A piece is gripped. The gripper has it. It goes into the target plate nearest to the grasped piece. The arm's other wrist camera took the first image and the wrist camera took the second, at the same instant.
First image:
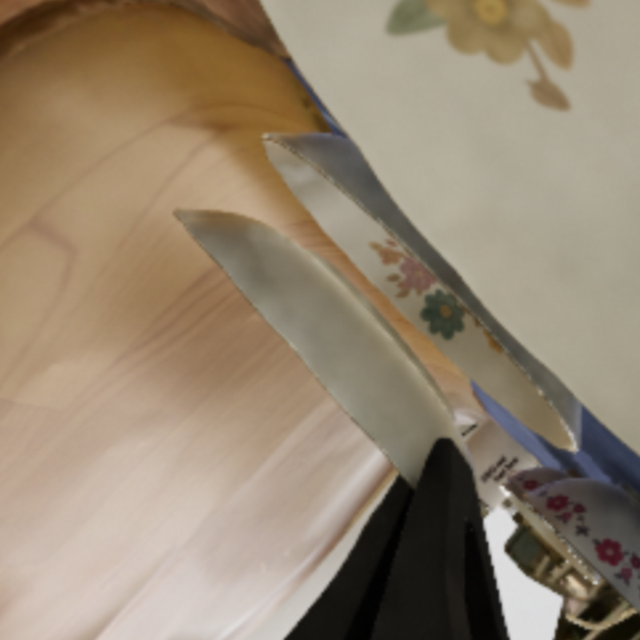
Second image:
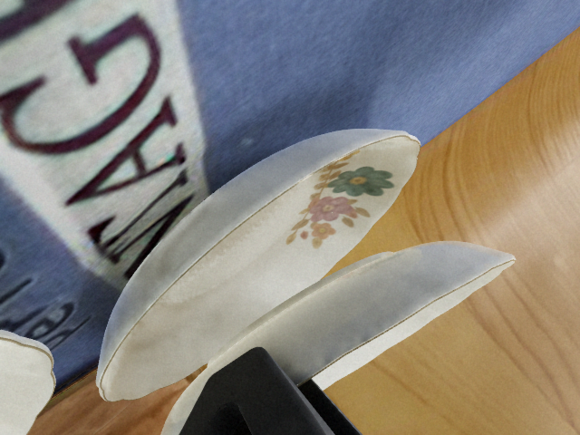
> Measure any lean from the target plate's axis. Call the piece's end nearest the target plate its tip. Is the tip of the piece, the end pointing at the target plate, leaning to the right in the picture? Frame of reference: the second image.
Yes

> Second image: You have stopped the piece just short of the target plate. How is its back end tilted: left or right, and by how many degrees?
Left, 8°
